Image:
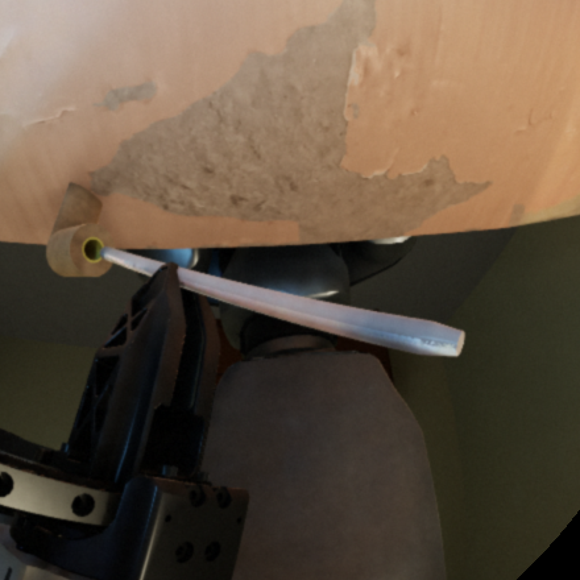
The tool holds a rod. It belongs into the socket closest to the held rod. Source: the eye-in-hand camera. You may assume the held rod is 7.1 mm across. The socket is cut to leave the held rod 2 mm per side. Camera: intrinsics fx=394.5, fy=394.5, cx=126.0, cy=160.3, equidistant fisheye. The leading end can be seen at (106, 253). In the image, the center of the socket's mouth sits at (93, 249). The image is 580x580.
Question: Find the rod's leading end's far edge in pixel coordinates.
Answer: (112, 252)
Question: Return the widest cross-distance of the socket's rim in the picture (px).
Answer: 21 px
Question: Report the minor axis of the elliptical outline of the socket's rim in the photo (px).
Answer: 18 px
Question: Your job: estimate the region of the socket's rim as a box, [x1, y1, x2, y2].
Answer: [84, 239, 102, 260]
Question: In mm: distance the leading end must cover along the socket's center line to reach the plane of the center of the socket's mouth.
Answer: 2.6 mm
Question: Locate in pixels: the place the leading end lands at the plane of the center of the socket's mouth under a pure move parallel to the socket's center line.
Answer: (103, 253)
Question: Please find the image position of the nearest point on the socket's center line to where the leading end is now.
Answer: (96, 249)
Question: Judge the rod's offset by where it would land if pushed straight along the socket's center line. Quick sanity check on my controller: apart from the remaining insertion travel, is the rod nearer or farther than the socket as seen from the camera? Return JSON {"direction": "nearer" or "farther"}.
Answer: {"direction": "farther"}
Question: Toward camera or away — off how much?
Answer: 5.9 mm away from the camera.
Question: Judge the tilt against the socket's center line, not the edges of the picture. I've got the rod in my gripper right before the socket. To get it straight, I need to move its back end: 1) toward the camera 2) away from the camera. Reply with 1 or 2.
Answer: 2
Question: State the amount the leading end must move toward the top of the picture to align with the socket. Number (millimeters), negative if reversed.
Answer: 2.4
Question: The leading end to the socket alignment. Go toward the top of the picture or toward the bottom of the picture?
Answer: up
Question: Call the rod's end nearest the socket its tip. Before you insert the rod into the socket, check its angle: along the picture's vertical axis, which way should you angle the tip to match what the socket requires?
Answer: Down
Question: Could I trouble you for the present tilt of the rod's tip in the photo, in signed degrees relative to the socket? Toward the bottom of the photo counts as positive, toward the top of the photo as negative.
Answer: -9°
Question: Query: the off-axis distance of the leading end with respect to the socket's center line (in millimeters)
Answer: 6.3 mm
